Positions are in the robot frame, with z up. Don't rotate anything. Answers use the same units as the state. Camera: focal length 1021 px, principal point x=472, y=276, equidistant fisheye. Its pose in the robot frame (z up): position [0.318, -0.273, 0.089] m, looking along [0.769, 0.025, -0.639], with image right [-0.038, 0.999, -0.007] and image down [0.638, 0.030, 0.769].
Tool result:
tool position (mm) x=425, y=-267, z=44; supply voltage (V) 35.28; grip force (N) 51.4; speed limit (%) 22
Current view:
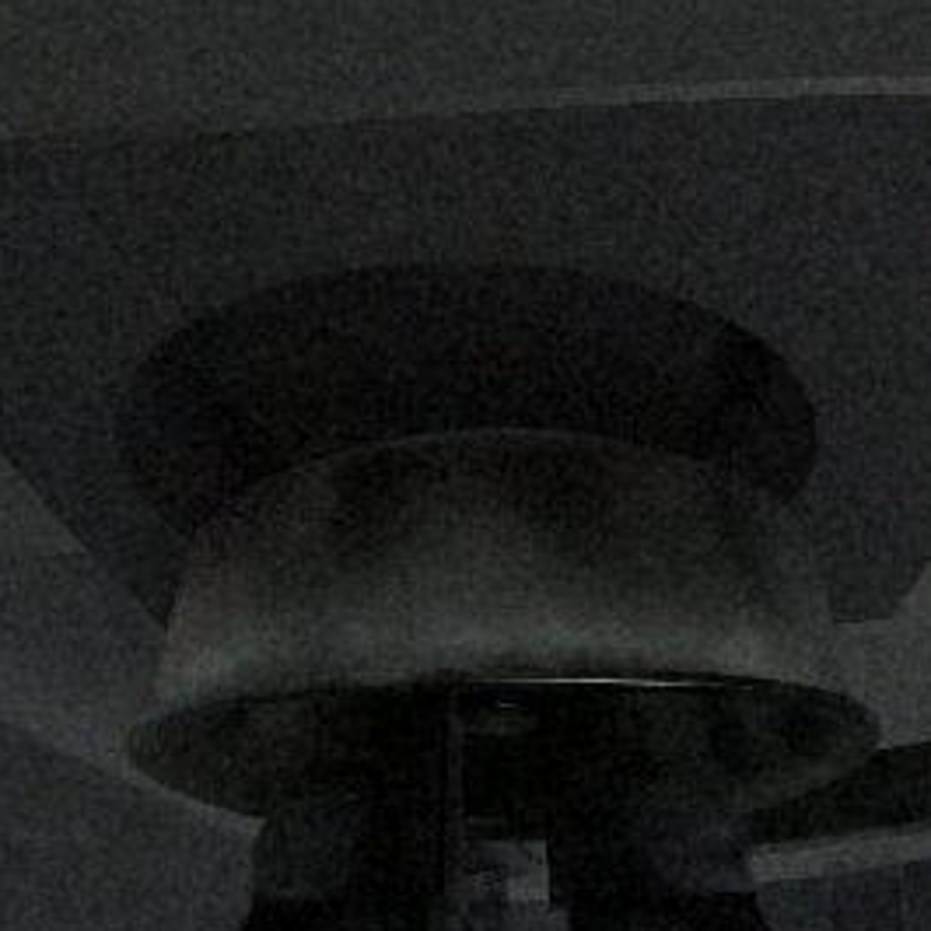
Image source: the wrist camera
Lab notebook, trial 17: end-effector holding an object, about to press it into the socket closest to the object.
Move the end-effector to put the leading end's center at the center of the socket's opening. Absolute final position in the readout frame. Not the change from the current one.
x=413, y=-271, z=44

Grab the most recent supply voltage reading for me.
35.28 V
